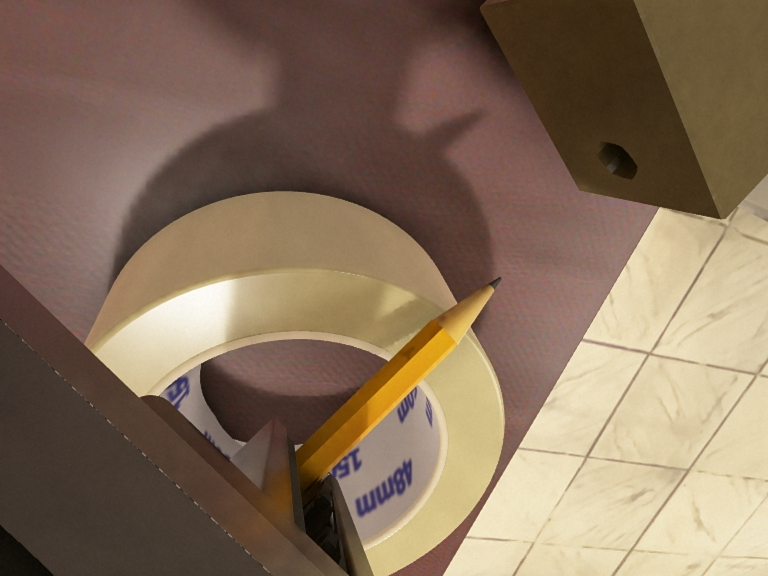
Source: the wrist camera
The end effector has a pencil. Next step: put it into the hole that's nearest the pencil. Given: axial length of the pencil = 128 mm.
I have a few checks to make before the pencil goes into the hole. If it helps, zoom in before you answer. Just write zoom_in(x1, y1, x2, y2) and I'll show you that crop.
zoom_in(380, 80, 700, 400)
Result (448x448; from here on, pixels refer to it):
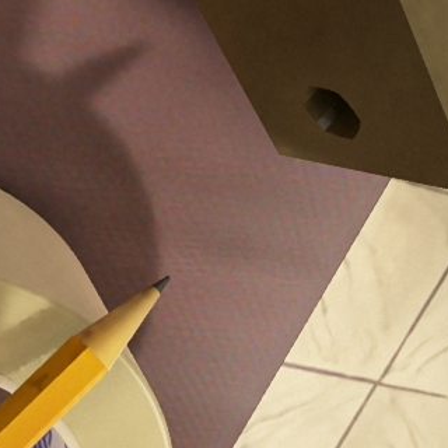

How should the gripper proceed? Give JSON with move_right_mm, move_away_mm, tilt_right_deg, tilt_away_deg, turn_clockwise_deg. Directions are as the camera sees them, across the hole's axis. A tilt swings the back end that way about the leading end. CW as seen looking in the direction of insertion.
{"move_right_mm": 0.1, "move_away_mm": -4.1, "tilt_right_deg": 1, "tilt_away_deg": 0, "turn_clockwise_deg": 0}

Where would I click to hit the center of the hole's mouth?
(331, 112)

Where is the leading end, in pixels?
(169, 276)

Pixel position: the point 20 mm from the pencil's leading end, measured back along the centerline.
(75, 367)

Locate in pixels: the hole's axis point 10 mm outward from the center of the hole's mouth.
(287, 157)

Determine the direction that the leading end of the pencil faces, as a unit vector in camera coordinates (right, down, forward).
[0.72, -0.68, 0.11]

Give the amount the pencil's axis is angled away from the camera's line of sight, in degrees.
75°

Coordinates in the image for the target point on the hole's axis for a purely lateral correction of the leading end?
(174, 272)

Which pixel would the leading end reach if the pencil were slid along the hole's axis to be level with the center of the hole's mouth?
(320, 122)
